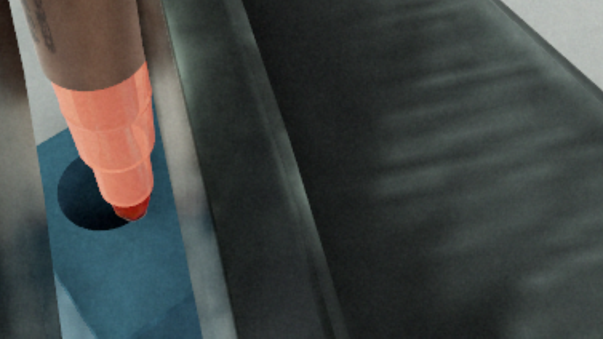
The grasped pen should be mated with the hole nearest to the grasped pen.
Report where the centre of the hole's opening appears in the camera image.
x=104, y=187
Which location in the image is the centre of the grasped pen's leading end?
x=135, y=215
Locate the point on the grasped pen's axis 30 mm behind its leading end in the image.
x=89, y=25
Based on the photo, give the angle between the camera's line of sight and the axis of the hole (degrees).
34 deg
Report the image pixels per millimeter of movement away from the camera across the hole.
6.9
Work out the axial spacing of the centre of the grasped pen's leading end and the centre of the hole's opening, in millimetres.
3.1 mm
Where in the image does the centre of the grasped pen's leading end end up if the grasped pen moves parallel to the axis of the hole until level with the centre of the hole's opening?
x=139, y=229
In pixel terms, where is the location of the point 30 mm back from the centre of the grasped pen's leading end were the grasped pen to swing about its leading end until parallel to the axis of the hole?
x=92, y=44
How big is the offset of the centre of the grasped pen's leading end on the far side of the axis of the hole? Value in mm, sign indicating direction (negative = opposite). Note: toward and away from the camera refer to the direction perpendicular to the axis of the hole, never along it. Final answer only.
-7.0
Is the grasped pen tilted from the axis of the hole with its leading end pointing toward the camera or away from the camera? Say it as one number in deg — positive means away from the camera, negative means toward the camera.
-5
